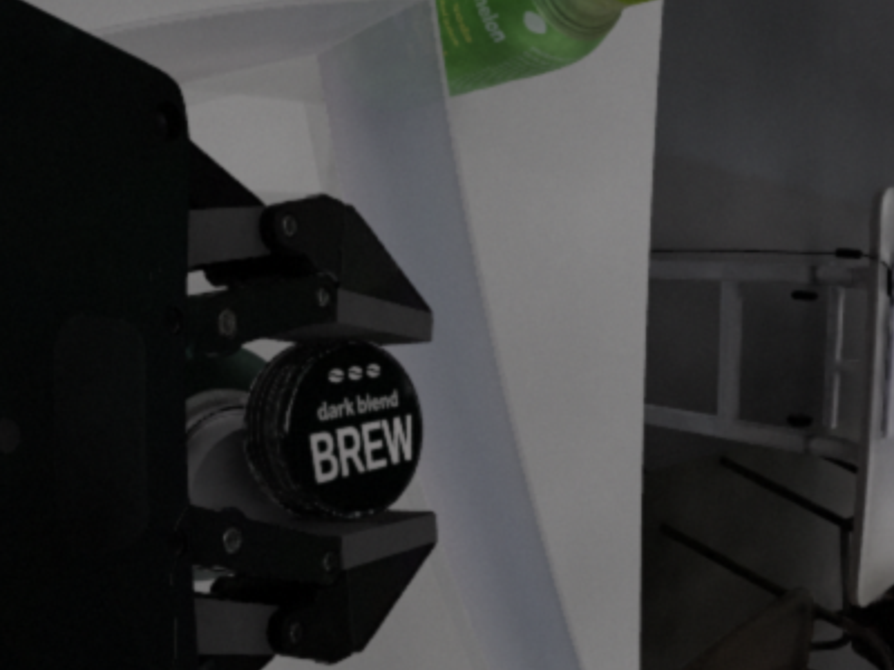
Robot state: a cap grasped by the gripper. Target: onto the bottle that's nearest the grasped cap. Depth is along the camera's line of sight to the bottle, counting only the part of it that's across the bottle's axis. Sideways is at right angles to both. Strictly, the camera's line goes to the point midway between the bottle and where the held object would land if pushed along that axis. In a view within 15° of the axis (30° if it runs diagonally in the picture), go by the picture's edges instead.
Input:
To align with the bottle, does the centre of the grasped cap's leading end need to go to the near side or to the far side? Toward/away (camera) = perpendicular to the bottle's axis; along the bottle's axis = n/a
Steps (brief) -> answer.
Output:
Leading end at (314, 430), bottle at (258, 499)
Gap along the axis ≈ 7.6 mm
Pushed straight on, it lands at (300, 425)
Its miss has a component of 8.6 px to the far side
Scale that way ≈ 3.87 px/mm
Offset = 8.6 / 3.87 = 2.2 mm
So: Near side

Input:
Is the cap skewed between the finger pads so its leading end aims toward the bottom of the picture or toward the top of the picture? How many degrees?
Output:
0 degrees

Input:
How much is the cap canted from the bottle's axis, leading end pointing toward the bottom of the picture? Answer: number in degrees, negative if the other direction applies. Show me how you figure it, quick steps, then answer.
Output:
Leading end at (314, 430)
10 mm back along its center line: (338, 429)
If it were straight, that would be at (333, 437)
The difference has a component of 9.3 px toward the top of the picture
At about 4.74 px/mm, that's 9.3 / 4.74 = 2.0 mm
Its rear end leans asin(2.0 / 10) = 12° that way, so its leading end points toward the bottom of the picture
So: +12

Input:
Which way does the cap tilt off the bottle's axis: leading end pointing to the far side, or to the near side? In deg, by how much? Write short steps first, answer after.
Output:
Leading end at (314, 430)
10 mm back along its center line: (338, 429)
If it were straight, that would be at (333, 437)
The difference has a component of 1.3 px to the far side
At about 4.09 px/mm, that's 1.3 / 4.09 = 0.3 mm
Its rear end leans asin(0.3 / 10) = 2° that way, so its leading end points to the near side
So: Near side, 2 degrees
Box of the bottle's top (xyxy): [191, 425, 322, 570]
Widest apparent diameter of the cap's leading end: 173 px
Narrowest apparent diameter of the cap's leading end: 140 px
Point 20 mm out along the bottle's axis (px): (293, 521)
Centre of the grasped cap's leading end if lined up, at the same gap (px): (270, 507)
